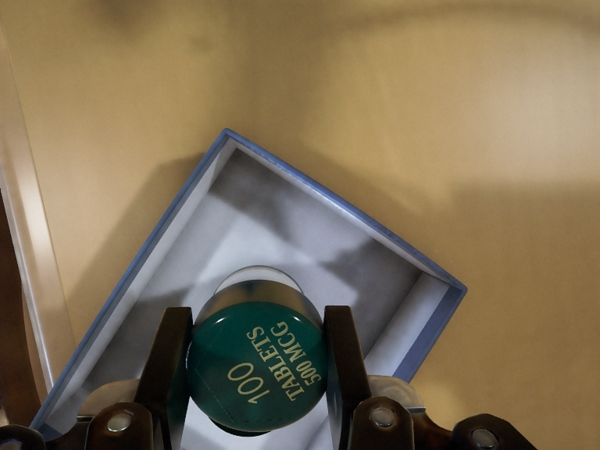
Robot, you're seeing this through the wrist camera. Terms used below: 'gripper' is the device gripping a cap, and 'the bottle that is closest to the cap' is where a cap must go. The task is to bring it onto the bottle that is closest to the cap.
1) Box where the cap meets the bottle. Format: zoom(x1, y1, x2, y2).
zoom(60, 130, 380, 450)
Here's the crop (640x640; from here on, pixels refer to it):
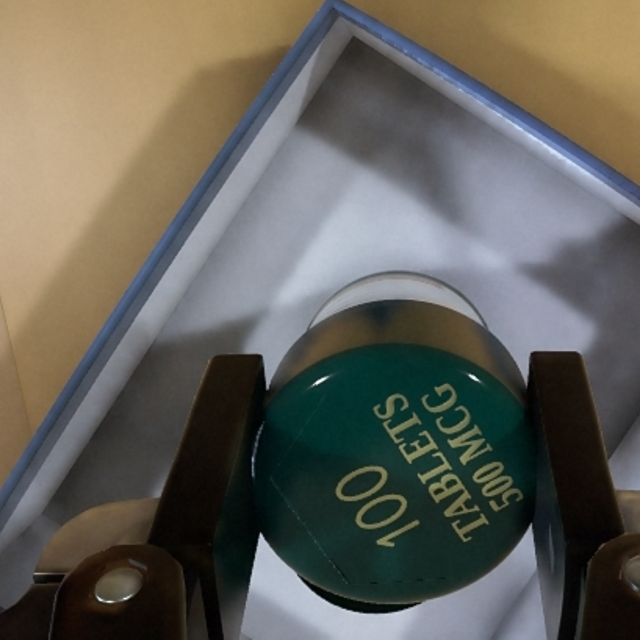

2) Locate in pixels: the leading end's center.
[398, 417]

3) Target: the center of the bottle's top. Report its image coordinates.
[377, 519]

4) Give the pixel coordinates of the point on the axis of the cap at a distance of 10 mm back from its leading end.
[396, 454]

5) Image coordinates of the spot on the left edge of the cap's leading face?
[266, 405]

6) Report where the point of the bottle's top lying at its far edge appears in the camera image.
[366, 614]

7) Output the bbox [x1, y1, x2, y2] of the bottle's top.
[278, 423, 475, 614]

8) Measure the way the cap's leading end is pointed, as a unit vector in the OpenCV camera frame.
[-0.05, -0.28, 0.96]

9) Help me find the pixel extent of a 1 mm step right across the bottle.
6.3

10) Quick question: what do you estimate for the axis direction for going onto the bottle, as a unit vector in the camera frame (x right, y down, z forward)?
[-0.05, -0.06, 1.00]

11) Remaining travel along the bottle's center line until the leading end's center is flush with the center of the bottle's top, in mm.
6.9 mm

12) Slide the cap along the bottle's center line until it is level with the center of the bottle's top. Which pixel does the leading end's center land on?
[400, 404]

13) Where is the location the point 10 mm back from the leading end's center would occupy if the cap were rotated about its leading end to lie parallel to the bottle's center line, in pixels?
[396, 438]

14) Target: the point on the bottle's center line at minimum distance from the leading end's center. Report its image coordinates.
[375, 537]

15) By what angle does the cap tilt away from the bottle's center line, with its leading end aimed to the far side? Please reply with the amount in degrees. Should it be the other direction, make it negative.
-13

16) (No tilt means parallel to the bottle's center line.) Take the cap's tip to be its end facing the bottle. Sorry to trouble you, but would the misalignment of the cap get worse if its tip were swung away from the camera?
No

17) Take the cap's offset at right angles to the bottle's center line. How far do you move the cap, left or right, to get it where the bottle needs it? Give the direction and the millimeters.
1.3 mm left

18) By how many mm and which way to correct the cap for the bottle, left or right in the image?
1.3 mm left

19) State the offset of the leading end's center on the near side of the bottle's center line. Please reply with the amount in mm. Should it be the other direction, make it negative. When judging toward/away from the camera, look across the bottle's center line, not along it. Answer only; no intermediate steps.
+18.6
